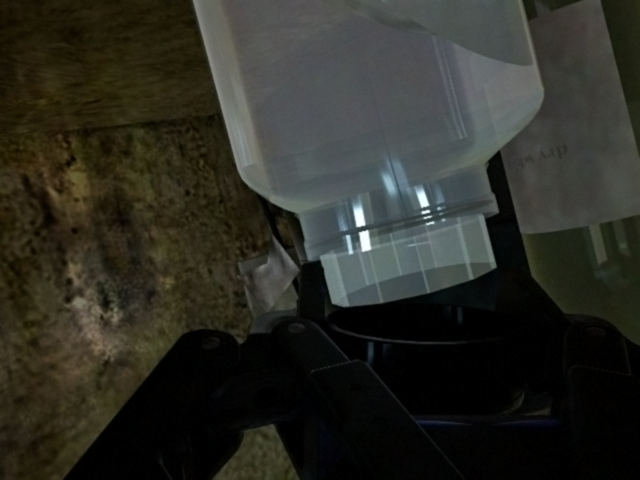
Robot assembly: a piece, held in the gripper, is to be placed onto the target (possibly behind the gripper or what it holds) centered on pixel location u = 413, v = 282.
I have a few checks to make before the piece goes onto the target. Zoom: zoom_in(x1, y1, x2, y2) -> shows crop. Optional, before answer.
zoom_in(250, 110, 620, 480)
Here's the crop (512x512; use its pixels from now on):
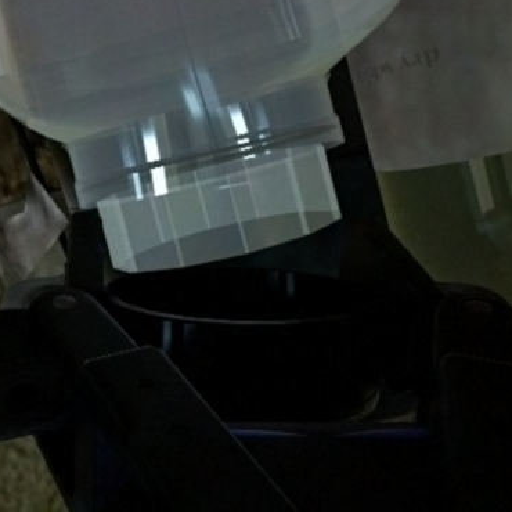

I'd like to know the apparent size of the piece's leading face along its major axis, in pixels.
281

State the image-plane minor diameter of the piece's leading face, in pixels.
57

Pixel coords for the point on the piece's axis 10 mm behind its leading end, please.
(235, 338)

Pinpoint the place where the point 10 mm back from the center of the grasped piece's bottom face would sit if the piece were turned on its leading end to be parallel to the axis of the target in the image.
(248, 337)

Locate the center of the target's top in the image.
(225, 238)

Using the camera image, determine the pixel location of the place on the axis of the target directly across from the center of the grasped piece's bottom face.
(236, 282)

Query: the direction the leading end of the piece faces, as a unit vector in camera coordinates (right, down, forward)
[-0.01, -1.00, -0.06]

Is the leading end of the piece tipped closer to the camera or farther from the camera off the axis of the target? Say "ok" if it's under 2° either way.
ok

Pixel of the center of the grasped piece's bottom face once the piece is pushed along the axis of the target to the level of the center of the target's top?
(224, 244)

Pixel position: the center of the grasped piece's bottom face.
(235, 290)

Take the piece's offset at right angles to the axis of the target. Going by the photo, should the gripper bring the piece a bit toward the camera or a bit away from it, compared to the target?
A bit away from the camera, 7.4 mm.

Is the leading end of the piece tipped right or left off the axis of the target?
Right

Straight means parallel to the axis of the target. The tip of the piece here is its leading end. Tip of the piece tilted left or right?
Right
